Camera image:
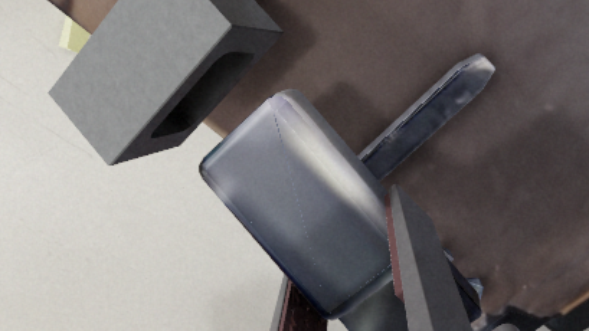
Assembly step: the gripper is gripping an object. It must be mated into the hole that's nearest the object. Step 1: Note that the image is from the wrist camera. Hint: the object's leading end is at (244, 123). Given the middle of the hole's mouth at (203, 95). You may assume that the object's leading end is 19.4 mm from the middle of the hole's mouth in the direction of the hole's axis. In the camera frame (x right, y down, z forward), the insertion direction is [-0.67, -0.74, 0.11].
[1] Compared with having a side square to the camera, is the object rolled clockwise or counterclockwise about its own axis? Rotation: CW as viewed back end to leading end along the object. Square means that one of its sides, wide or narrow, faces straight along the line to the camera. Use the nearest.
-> Counterclockwise
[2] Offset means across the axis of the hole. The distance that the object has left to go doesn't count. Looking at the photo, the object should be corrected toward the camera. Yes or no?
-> No
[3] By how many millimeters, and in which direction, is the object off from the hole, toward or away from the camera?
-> 4.0 mm toward the camera
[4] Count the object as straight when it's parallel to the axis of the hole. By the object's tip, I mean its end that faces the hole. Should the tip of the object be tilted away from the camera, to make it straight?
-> Yes
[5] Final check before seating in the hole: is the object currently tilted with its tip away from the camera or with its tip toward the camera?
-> It is tilted with its tip 6° toward the camera.
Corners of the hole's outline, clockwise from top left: (223, 51), (258, 52), (188, 130), (145, 140)
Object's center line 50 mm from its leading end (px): (332, 226)
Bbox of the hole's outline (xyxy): [145, 51, 258, 140]
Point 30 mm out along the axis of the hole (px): (255, 153)
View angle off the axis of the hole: 72°
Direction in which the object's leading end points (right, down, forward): [-0.65, -0.76, 0.00]
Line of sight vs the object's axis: 83°
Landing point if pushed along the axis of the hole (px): (210, 85)
